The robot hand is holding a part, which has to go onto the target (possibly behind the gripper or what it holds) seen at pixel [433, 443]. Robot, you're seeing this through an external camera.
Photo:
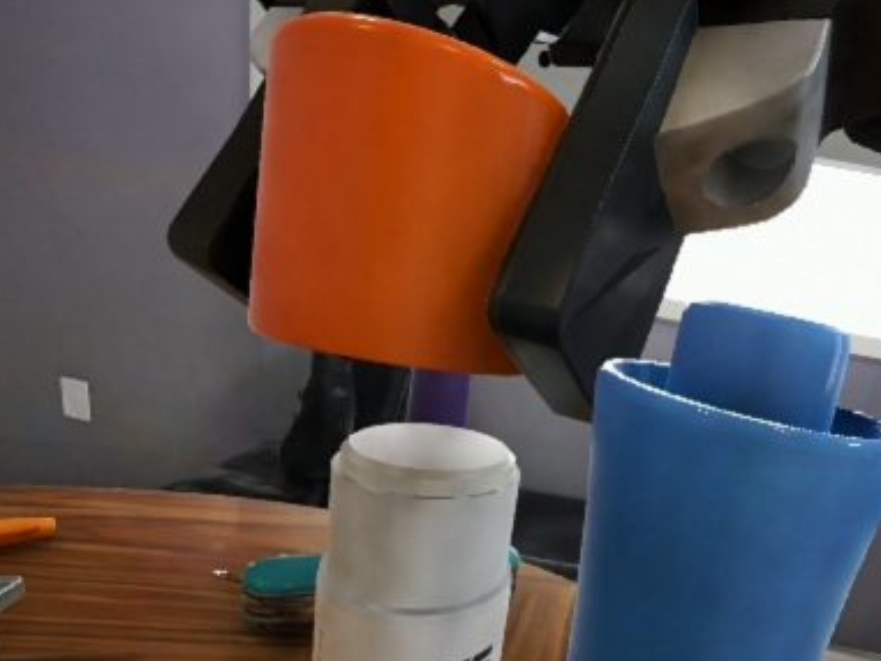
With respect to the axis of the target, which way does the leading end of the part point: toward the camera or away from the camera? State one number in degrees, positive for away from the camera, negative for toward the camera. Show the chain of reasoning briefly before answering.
If it were straight, the part would be seen about 81° from end-on
It's seen about 84° from end-on
Its rear end leans 84 - 81 = 3° away from the camera, so its leading end points toward the camera
Final answer: -3
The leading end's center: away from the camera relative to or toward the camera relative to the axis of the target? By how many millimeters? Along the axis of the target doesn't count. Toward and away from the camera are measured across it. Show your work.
Leading end at (402, 349), target at (433, 443)
Gap along the axis ≈ 14.5 mm
Pushed straight on, it lands at (392, 478)
Its miss has a component of 37.5 px toward the camera
Scale that way ≈ 2.65 px/mm
Offset = 37.5 / 2.65 = 14.2 mm
Final answer: 14.2 mm toward
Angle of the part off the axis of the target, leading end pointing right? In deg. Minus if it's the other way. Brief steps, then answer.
Leading end at (402, 349)
20 mm back along its center line: (425, 144)
If it were straight, that would be at (417, 140)
The difference has a component of 7.3 px right
At about 11.26 px/mm, that's 7.3 / 11.26 = 0.6 mm
Its rear end leans asin(0.6 / 20) = 2° that way, so its leading end points left
Final answer: -2
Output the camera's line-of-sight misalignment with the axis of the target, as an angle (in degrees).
72
